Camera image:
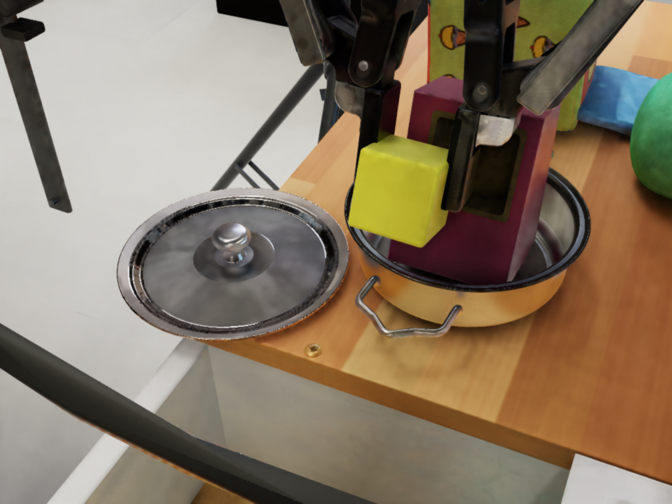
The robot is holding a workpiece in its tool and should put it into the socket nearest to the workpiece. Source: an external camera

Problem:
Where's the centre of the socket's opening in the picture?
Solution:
[470, 166]
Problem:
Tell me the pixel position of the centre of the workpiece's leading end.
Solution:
[417, 179]
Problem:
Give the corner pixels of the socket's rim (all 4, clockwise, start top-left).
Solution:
[437, 116], [521, 134], [502, 216], [423, 195]
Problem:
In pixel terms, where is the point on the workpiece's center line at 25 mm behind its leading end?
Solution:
[395, 196]
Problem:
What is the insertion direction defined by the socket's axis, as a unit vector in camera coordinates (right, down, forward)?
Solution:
[0.42, -0.35, 0.84]
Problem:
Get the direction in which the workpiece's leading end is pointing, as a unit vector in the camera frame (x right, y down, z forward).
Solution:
[0.40, -0.31, 0.86]
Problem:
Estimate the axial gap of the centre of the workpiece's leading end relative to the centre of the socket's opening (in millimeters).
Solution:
9.1 mm
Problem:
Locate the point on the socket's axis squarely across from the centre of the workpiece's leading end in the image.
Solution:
[463, 172]
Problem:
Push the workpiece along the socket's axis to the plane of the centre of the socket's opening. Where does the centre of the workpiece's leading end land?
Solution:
[425, 173]
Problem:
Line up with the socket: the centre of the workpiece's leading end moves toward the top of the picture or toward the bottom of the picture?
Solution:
up
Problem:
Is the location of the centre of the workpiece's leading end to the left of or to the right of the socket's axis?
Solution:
left
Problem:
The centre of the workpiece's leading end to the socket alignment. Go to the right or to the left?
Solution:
right
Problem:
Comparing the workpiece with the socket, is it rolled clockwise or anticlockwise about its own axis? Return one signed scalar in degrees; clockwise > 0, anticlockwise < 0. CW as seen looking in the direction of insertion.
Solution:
1.5
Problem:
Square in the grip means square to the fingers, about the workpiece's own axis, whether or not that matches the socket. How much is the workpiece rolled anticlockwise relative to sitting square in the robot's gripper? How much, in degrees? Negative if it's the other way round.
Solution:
-1.3
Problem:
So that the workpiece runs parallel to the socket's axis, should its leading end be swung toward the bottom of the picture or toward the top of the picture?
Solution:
up
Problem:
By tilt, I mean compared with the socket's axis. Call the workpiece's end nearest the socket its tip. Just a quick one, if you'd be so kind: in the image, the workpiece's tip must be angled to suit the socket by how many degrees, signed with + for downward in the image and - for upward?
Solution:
-2.6°
